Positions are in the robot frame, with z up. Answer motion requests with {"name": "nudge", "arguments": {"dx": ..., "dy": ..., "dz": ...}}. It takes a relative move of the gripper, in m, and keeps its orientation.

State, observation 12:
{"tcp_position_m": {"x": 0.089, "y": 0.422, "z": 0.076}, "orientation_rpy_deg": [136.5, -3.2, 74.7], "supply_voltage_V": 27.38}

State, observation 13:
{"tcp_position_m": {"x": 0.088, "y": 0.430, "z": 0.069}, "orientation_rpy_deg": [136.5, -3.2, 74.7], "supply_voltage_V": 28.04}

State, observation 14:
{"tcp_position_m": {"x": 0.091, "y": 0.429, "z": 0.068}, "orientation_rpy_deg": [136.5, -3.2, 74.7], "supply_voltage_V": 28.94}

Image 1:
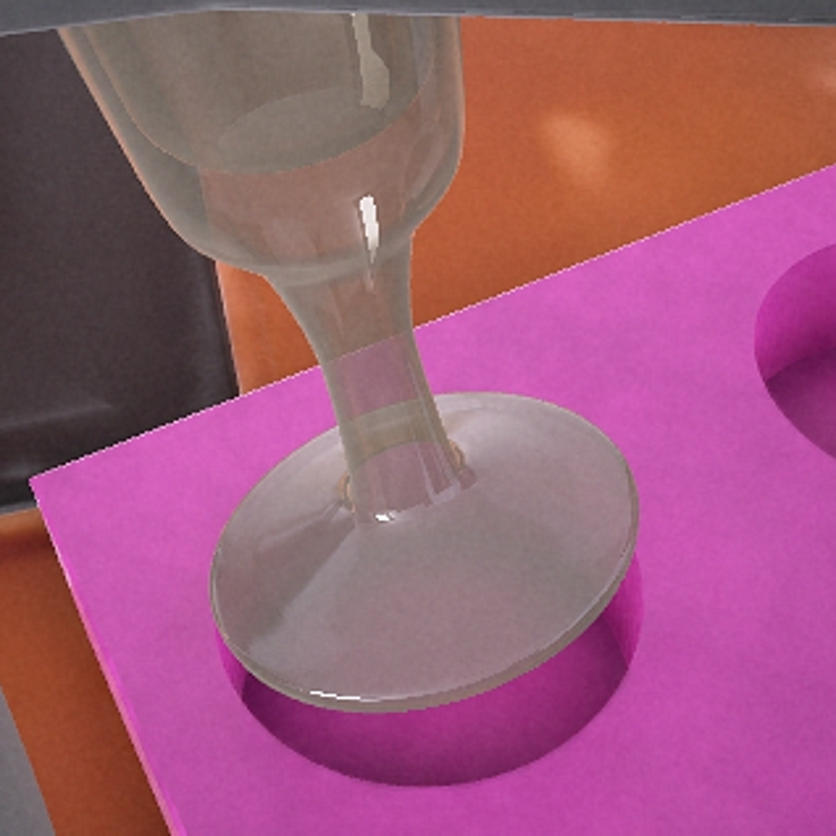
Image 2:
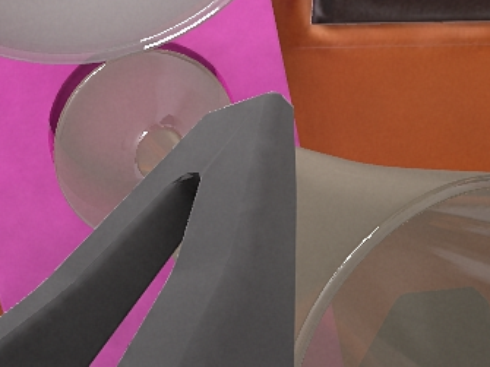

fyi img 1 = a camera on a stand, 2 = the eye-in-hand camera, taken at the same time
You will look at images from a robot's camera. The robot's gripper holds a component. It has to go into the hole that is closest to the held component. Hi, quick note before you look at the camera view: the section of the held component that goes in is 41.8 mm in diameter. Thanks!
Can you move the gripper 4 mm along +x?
{"name": "nudge", "arguments": {"dx": 0.004, "dy": 0.000, "dz": 0.000}}
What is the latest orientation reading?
[136.5, -3.2, 74.7]
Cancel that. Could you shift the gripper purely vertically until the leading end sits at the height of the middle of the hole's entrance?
{"name": "nudge", "arguments": {"dx": 0.000, "dy": 0.000, "dz": -0.008}}
